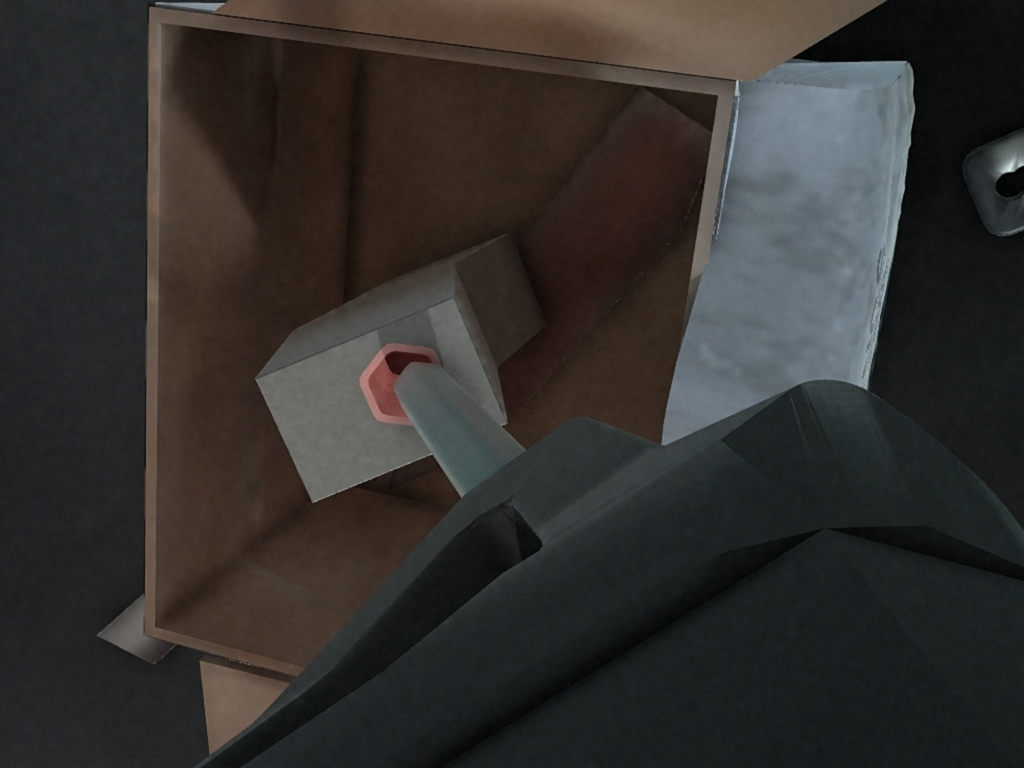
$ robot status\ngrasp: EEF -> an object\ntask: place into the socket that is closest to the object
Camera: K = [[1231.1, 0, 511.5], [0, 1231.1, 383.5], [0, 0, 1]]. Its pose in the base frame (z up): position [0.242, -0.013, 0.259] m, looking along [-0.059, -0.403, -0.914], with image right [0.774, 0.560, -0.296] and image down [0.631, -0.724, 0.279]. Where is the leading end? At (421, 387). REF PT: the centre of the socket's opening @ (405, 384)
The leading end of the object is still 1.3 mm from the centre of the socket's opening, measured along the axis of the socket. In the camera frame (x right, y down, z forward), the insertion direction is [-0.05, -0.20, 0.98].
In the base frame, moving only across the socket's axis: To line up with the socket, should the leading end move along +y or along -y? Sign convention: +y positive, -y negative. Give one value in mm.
-1
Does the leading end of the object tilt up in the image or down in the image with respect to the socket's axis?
Down
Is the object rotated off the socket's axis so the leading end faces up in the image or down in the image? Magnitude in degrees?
2 degrees down
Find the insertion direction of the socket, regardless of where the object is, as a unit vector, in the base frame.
[-0.22, -0.28, -0.94]
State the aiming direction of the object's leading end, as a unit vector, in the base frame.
[-0.32, -0.39, -0.87]
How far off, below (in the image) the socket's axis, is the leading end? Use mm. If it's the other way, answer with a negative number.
0
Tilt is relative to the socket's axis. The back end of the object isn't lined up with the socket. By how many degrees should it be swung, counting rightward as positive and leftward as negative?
-9°
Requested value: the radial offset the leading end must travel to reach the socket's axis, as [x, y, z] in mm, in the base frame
[-2.1, -1.2, 0.9]
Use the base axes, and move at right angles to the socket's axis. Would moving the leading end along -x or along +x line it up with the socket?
-x
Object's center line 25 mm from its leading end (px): (446, 418)
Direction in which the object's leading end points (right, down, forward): [-0.20, -0.16, 0.97]
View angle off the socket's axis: 12 degrees
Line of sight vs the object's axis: 12 degrees
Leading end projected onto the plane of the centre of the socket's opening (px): (421, 386)
